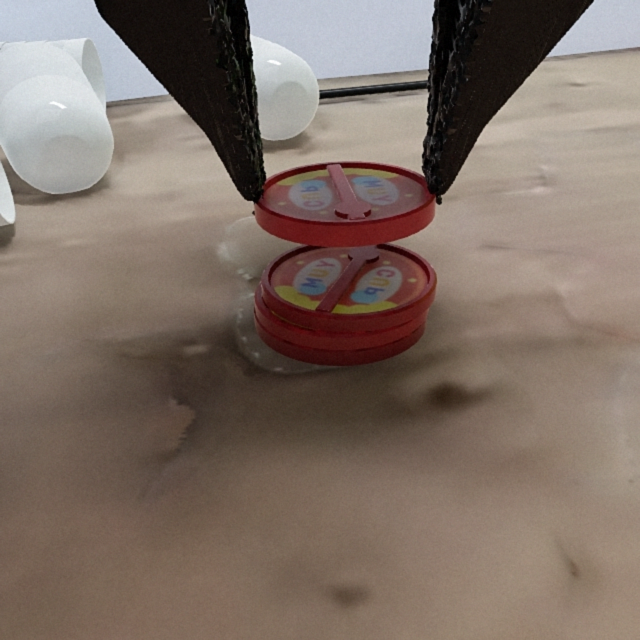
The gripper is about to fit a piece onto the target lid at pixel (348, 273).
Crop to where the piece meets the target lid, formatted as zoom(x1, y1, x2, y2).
zoom(130, 40, 510, 420)
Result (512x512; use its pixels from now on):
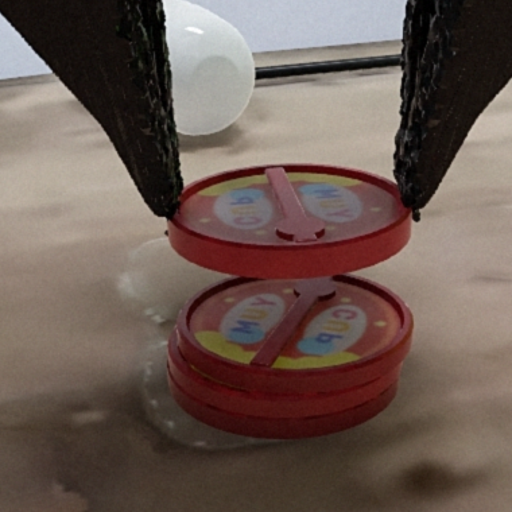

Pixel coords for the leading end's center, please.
x=289, y=229

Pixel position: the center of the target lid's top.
x=294, y=314

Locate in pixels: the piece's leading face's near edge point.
x=289, y=279

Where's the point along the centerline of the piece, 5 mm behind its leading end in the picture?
x=288, y=206

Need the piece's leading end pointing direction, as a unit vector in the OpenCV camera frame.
[0.03, 0.87, 0.50]

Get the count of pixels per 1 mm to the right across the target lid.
4.7

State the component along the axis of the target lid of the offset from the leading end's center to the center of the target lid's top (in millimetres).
17.2 mm

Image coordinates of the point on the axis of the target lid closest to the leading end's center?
x=294, y=238

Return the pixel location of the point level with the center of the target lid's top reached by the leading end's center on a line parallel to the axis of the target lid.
x=289, y=304

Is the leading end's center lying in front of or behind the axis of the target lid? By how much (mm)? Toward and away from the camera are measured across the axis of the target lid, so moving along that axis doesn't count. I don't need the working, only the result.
Behind, 4.8 mm

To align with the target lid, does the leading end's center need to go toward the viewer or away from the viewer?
Toward

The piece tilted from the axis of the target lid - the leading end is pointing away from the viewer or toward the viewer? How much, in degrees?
Toward, 1°

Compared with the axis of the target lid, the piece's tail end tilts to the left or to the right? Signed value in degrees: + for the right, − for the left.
-1

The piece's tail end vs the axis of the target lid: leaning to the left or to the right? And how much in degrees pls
Left, 1°

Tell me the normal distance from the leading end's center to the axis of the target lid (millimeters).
4.9 mm
